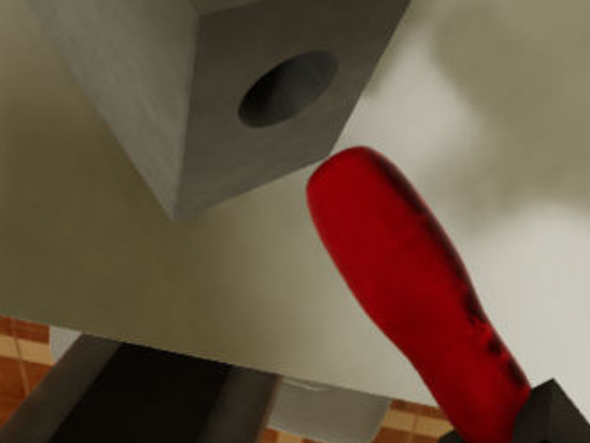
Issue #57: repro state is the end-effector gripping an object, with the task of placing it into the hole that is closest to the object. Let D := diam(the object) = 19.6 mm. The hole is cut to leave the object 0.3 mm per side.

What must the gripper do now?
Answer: Move the object 2.7 mm away from the viewer. Then slide it straight in.
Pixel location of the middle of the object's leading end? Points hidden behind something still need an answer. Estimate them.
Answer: (332, 160)
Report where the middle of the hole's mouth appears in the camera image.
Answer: (289, 91)
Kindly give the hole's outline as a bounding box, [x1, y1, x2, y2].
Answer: [238, 50, 337, 127]
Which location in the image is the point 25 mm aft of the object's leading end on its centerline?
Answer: (412, 281)
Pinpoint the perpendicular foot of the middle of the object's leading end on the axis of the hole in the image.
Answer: (336, 163)
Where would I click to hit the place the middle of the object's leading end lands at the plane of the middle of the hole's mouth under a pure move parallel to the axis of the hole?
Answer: (284, 86)
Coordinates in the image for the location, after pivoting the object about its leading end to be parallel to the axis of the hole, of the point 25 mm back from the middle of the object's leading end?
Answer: (412, 281)
